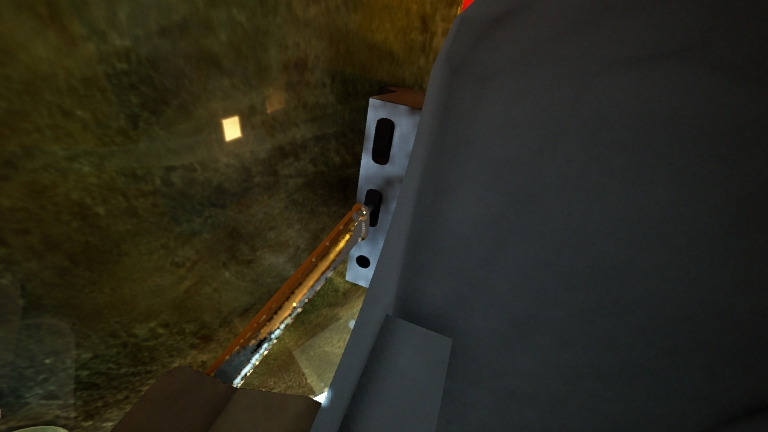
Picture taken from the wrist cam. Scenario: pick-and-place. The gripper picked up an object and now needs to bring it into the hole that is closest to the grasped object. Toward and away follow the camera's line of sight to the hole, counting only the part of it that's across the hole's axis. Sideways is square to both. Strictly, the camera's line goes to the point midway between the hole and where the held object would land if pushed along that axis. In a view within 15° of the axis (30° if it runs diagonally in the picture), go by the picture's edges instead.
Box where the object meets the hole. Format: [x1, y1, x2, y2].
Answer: [220, 160, 430, 370]
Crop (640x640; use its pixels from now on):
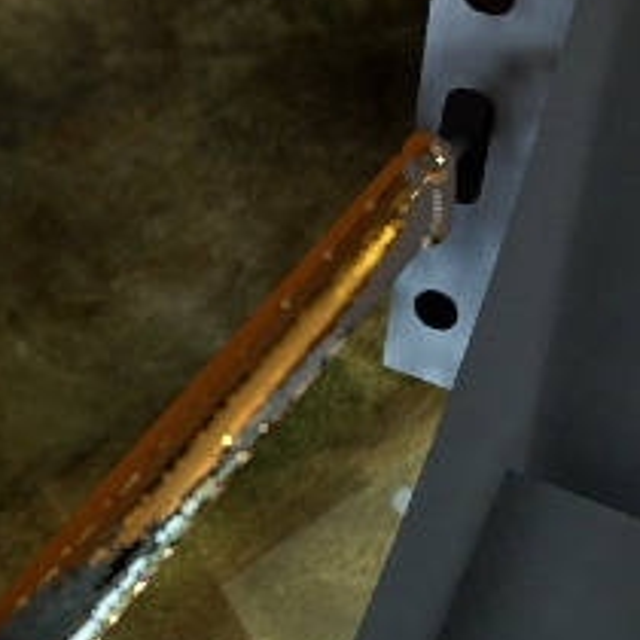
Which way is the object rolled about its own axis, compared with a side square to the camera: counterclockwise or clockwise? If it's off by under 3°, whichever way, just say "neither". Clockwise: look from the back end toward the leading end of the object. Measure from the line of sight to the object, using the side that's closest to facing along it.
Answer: Counterclockwise
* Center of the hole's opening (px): (462, 147)
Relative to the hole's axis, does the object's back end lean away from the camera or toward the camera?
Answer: Away
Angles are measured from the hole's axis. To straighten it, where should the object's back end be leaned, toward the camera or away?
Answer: It should be leaned toward the camera.
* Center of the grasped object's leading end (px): (438, 177)
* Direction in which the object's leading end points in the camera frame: [0.43, -0.55, 0.72]
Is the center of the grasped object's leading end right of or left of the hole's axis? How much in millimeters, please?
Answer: Right, 0.2 mm
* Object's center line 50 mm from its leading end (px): (243, 405)
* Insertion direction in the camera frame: [0.30, -0.41, 0.86]
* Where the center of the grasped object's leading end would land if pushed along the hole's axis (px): (464, 147)
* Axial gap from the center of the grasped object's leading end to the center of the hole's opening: 12.5 mm
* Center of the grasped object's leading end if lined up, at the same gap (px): (436, 177)
